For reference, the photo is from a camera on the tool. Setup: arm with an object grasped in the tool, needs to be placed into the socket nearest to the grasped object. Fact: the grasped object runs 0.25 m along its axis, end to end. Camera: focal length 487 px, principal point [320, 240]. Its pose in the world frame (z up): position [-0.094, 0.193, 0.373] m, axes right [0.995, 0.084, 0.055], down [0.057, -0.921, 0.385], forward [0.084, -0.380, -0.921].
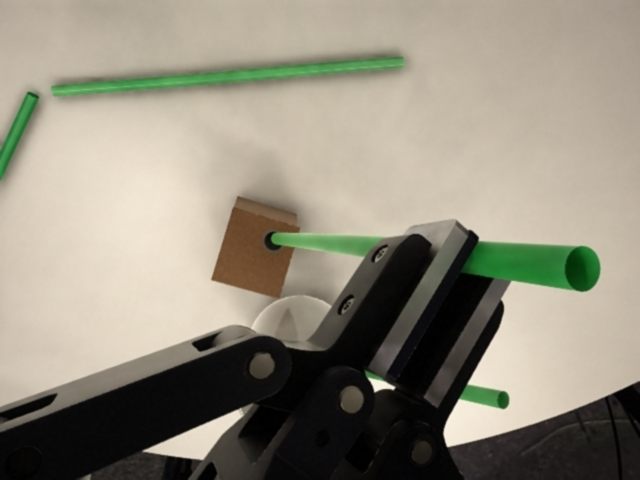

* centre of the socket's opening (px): [273, 241]
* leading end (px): [276, 238]
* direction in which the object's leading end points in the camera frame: [-0.29, -0.02, 0.96]

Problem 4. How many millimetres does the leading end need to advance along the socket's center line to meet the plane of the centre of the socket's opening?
Can't tell exactly from nearly end-on: probably 0 to 31 mm. A side view would settle it.
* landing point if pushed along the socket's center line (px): [274, 238]
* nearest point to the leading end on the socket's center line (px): [276, 241]

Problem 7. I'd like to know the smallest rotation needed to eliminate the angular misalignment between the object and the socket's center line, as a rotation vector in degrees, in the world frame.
[0, -7, 3]

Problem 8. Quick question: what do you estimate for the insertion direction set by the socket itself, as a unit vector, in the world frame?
[-0.08, -0.37, -0.92]

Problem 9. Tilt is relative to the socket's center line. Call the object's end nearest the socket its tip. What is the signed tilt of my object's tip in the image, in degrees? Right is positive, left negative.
-8°

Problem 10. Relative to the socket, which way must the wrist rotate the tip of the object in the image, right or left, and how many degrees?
Right, 8 degrees

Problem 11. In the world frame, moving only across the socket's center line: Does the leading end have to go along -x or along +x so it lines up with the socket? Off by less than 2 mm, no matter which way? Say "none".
none

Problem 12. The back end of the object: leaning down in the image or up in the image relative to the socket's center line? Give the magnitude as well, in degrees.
0°

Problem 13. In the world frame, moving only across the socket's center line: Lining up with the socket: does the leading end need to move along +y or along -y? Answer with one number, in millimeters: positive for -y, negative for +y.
2.0

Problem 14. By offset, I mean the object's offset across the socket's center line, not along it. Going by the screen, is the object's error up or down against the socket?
The error is up on the screen.
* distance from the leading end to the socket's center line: 2.3 mm
